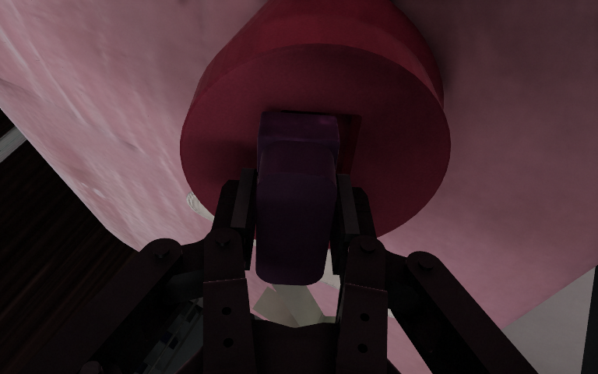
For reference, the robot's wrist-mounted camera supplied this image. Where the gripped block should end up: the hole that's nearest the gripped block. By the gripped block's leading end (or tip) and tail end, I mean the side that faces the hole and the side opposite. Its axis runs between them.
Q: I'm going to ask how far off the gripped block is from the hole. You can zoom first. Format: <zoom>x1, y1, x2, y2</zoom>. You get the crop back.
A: <zoom>130, 50, 430, 350</zoom>
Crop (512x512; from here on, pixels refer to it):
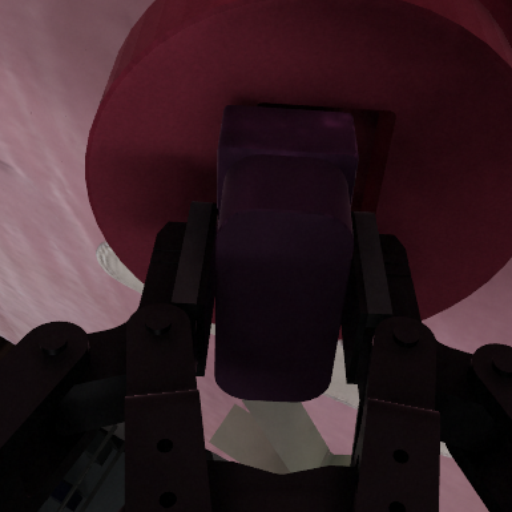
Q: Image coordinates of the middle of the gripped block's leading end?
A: (280, 213)
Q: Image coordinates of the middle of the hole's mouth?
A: (314, 206)
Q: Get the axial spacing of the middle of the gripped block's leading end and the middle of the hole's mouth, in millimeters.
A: 7.5
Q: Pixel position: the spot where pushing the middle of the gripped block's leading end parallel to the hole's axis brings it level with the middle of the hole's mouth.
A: (281, 194)
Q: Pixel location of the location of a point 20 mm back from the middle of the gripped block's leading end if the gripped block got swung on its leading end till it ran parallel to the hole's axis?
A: (278, 268)
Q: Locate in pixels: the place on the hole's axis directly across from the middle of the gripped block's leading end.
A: (314, 224)
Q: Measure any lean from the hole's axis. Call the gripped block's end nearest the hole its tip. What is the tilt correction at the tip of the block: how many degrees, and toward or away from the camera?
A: 6° toward the camera
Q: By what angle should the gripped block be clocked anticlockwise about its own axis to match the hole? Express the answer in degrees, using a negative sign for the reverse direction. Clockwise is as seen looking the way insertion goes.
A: 0
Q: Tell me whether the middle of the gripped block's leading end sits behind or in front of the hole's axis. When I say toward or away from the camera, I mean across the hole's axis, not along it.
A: In front
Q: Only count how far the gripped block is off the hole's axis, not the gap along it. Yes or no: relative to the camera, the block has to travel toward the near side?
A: No
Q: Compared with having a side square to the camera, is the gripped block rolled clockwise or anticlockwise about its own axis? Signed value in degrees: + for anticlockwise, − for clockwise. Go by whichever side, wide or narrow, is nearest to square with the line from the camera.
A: -3
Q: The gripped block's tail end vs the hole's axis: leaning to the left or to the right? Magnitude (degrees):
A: 1° right
